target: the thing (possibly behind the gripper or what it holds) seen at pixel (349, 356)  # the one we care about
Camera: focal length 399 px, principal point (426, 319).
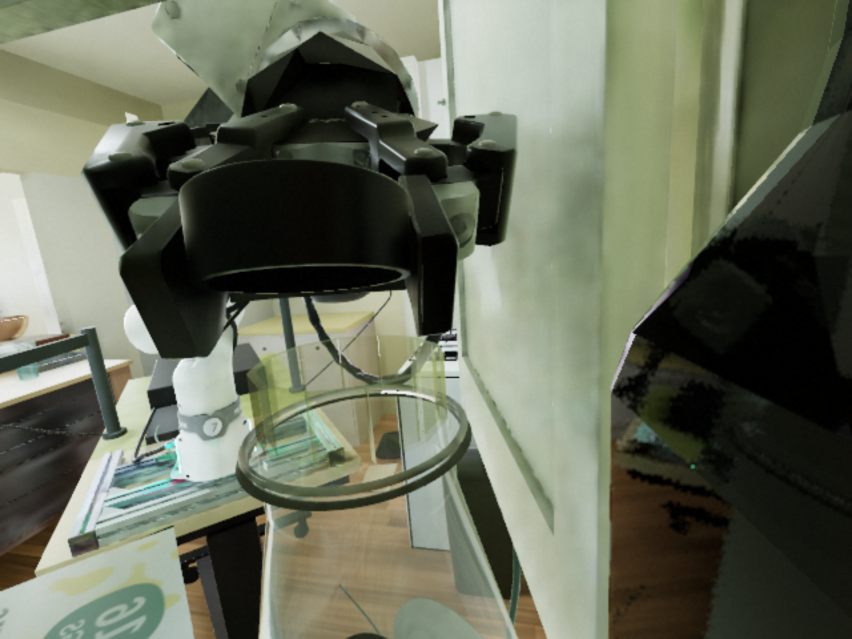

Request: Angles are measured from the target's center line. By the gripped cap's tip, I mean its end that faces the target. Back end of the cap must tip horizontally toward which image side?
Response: Left
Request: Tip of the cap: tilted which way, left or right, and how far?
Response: 3.5° to the left
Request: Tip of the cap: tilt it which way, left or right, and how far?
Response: 3.5° to the right
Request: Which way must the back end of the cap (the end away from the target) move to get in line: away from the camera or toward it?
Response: Toward it
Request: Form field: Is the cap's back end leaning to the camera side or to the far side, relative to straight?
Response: The back end leans 11.7° to the far side.
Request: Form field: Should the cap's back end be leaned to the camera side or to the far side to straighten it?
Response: The back end should be leaned 11.7° to the camera side.
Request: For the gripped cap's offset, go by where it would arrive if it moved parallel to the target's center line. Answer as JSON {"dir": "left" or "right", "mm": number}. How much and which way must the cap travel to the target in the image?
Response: {"dir": "right", "mm": 5}
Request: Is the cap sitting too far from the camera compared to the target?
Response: Yes
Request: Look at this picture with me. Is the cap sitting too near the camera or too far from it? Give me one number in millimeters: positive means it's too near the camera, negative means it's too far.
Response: -8 mm
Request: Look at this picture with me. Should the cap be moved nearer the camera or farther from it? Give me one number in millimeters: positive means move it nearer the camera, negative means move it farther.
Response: +8 mm
